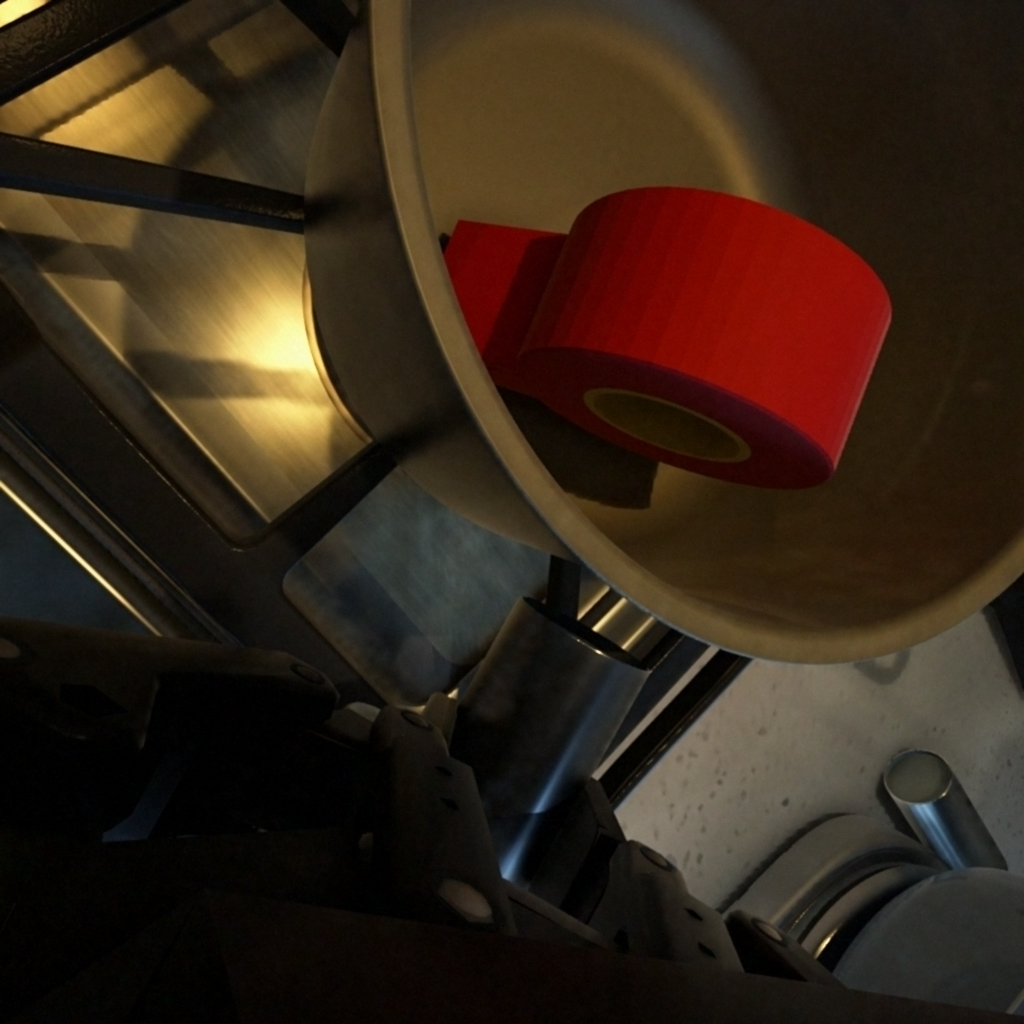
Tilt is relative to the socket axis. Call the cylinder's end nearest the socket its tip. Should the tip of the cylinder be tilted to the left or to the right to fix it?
The tip should be tilted to the left.

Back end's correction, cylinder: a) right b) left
a

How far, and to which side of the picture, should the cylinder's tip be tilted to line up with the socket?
8° to the left

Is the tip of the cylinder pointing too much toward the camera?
Yes

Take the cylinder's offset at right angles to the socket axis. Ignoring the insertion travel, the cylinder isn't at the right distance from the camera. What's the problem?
It's too close to the camera.
